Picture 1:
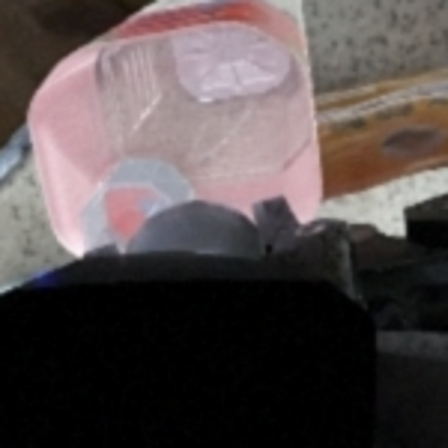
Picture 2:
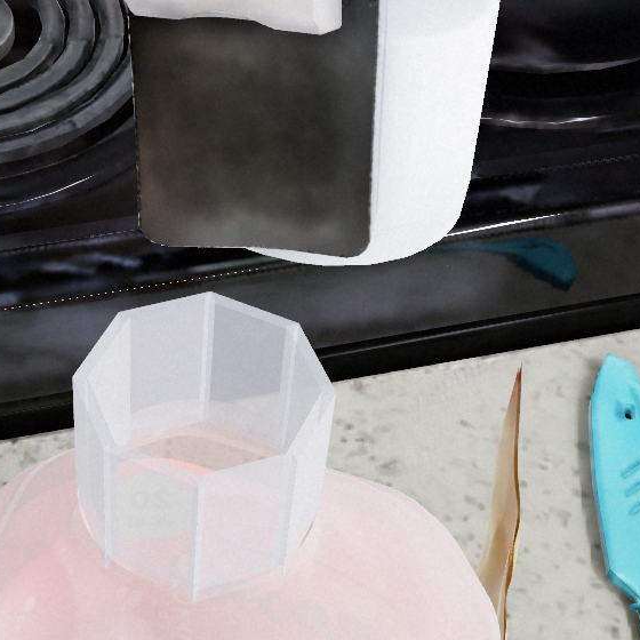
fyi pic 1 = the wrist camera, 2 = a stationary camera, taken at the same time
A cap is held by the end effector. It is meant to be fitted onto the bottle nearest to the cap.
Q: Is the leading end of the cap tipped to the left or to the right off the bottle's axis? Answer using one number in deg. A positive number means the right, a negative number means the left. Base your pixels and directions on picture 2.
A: -4

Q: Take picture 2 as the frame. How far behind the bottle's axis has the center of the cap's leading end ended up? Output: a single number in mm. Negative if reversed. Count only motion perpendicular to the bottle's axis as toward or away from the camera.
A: 15

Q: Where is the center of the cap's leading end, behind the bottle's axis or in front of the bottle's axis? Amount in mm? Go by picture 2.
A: 15 mm behind

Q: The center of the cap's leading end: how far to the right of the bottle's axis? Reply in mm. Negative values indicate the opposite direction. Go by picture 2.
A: 9

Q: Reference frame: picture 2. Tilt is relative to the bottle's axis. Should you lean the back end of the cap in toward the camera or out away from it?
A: toward

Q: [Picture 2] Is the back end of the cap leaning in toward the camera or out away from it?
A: away

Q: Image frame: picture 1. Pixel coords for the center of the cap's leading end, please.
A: (197, 270)

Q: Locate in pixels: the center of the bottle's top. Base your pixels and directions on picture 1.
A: (132, 232)

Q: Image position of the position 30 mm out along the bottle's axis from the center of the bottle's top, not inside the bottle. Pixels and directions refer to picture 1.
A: (105, 285)

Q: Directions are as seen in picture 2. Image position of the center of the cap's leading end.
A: (307, 172)

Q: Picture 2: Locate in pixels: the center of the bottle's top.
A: (205, 384)

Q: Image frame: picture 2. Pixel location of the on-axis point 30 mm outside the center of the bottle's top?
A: (216, 163)

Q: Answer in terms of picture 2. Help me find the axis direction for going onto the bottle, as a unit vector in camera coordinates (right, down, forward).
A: [-0.08, 0.64, 0.77]

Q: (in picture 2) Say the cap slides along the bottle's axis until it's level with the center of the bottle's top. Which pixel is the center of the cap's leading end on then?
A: (294, 289)

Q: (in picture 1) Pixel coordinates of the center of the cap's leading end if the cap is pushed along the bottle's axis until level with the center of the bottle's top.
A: (205, 241)
